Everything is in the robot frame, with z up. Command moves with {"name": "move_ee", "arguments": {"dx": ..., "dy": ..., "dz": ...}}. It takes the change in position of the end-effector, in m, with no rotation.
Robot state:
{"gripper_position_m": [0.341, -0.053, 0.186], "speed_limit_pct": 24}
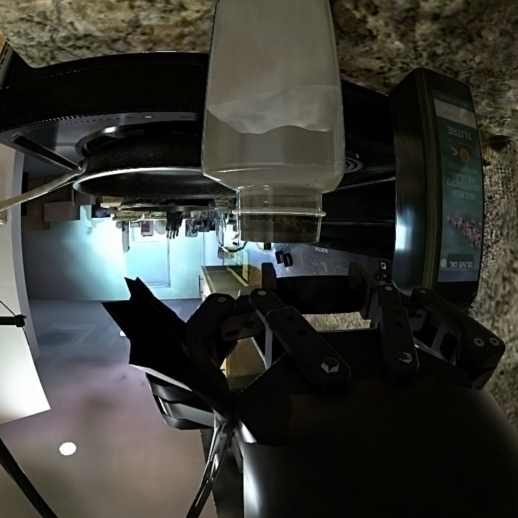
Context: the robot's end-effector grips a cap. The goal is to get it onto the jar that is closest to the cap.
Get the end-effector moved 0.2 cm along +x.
{"name": "move_ee", "arguments": {"dx": 0.002, "dy": 0.000, "dz": 0.000}}
